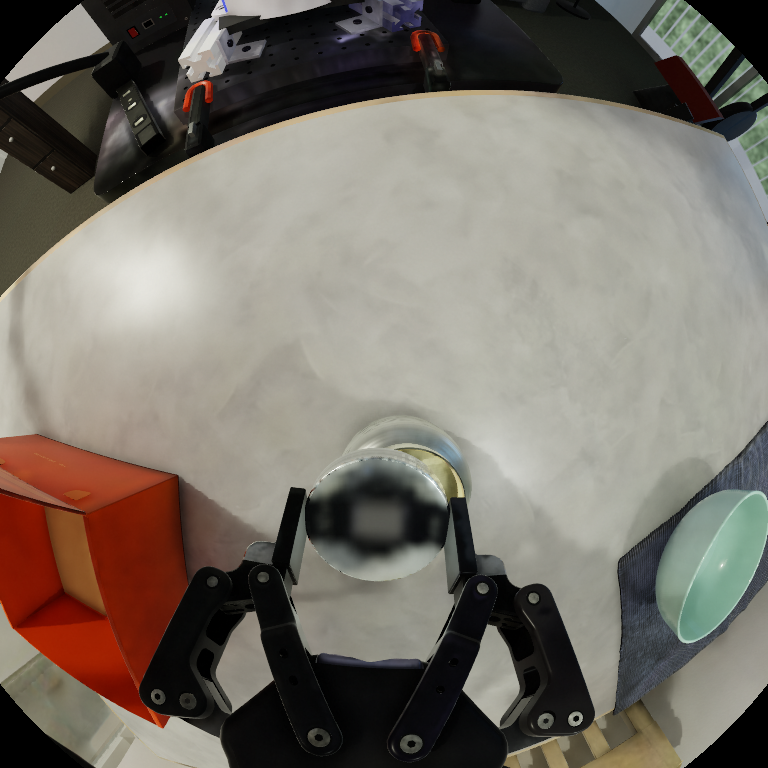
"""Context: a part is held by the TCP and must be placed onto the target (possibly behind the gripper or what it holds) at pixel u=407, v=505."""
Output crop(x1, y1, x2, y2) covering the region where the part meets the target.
crop(230, 420, 550, 740)
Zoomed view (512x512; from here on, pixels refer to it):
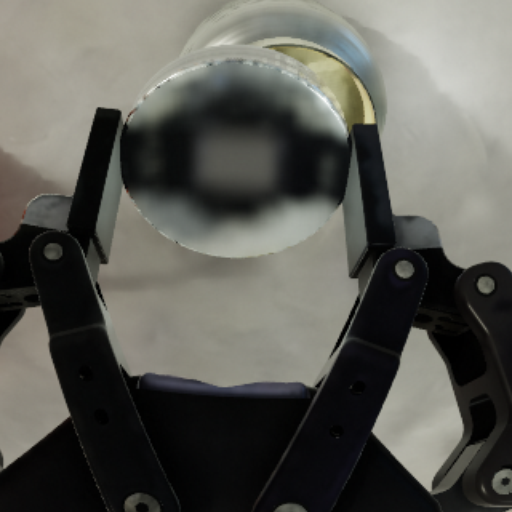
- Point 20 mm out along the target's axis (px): (290, 160)
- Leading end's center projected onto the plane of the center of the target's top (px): (236, 135)
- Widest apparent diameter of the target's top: 190 px
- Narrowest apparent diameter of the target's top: 173 px
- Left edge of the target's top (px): (188, 145)
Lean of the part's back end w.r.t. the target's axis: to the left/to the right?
Left
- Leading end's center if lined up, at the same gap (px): (287, 149)
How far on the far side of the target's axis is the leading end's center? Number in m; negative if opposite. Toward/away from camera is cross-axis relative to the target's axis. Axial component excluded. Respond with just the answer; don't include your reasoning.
-0.0022
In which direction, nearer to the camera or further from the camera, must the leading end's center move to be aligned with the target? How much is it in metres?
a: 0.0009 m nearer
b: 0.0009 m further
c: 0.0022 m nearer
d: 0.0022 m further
d
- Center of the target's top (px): (284, 136)
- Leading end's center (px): (236, 148)
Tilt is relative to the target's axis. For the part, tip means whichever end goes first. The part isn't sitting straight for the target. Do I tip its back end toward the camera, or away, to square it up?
Toward
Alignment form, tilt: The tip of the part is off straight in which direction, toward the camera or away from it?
The tip is off straight by 7° toward the camera.
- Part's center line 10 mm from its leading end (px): (235, 164)
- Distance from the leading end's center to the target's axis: 0.0146 m
